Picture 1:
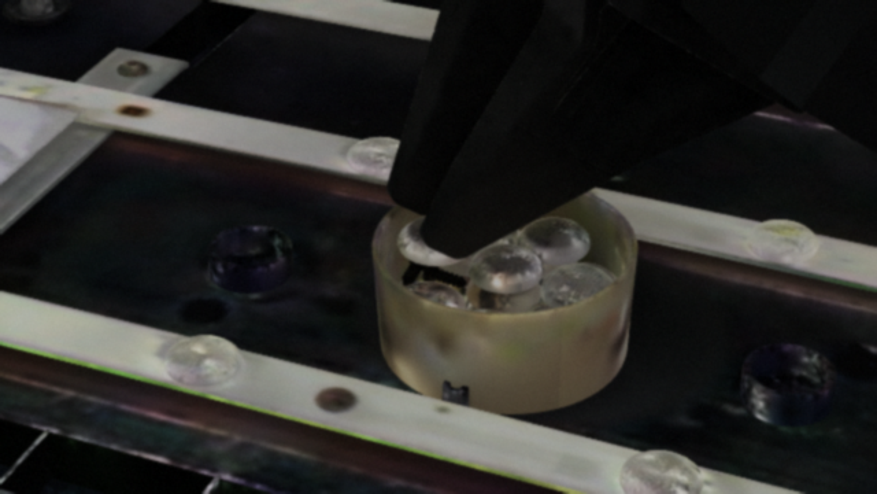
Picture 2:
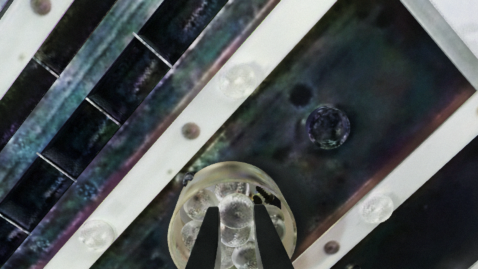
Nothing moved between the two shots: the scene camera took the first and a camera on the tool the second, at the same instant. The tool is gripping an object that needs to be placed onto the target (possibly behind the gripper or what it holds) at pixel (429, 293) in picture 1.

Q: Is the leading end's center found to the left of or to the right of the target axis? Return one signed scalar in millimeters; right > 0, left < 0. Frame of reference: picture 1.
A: 1.2
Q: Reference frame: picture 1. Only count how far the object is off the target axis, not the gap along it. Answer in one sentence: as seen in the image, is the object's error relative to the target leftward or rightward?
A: Its error is rightward.
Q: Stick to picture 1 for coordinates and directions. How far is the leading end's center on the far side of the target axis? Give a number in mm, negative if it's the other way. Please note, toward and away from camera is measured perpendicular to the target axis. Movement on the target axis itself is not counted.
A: 1.8
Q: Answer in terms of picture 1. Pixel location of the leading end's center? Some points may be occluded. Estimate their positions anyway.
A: (436, 245)
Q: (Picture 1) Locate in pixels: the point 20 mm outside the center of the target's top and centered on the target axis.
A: (430, 210)
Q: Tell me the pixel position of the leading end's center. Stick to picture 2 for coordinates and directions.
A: (236, 210)
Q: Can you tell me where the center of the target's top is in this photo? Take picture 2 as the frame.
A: (232, 194)
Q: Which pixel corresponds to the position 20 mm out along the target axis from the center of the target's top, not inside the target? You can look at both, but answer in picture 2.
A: (234, 218)
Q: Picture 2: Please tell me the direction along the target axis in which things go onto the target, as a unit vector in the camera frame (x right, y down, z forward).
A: [-0.05, -0.29, 0.95]
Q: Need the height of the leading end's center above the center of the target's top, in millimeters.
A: 10.6 mm
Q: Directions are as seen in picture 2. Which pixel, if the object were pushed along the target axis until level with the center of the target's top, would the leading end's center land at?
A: (235, 197)
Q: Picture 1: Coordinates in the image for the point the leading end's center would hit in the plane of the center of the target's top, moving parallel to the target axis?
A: (435, 289)
